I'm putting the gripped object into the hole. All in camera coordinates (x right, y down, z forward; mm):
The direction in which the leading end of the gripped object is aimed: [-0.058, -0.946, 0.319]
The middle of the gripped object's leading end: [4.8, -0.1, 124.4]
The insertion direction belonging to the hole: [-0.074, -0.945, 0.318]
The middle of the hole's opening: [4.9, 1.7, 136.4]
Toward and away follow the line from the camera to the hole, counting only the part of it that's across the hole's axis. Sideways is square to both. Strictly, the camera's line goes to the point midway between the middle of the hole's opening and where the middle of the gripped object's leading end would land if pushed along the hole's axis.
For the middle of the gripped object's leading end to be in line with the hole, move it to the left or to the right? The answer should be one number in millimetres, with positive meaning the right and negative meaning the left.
-0.6
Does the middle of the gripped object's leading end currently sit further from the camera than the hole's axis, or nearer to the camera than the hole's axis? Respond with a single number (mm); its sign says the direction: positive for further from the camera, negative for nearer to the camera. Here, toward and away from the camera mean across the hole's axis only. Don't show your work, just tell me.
-12.0
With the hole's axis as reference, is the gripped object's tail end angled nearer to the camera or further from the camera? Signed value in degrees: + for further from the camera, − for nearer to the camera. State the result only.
0
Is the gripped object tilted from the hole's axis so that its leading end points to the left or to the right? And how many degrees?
1° right
